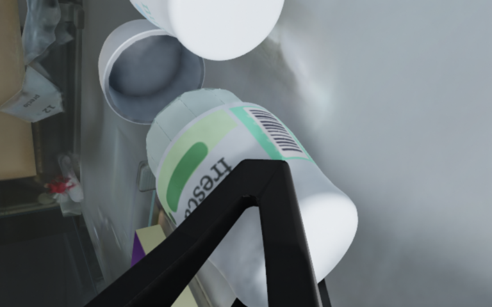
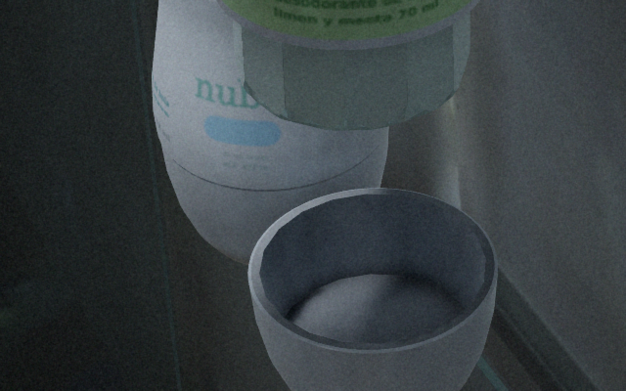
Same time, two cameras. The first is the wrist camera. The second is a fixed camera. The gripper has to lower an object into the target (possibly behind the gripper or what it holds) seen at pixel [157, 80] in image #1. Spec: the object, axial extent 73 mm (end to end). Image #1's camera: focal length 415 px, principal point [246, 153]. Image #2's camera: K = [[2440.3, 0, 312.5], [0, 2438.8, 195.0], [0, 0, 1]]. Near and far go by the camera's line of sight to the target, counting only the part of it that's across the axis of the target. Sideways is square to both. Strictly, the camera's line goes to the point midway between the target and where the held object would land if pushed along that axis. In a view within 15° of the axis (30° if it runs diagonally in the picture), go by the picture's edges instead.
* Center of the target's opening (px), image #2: [372, 266]
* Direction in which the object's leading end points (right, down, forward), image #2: [0.04, 0.81, 0.59]
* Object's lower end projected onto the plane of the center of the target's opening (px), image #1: [154, 77]
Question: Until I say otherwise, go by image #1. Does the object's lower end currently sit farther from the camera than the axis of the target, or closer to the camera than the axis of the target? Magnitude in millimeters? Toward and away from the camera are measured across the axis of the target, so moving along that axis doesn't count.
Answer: 2.4 mm closer
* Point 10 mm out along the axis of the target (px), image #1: [164, 90]
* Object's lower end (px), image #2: [352, 66]
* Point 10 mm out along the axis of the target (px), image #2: [370, 230]
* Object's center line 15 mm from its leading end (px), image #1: [214, 155]
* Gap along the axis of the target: 52.5 mm
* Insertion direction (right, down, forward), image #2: [0.05, 0.77, 0.64]
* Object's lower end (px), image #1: [197, 135]
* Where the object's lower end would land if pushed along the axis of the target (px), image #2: [362, 262]
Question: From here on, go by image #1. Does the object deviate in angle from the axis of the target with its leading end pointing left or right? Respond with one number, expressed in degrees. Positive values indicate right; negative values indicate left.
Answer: -3.5
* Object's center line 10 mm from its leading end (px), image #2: [351, 23]
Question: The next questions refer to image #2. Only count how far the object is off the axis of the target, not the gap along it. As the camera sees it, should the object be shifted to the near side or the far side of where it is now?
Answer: the near side
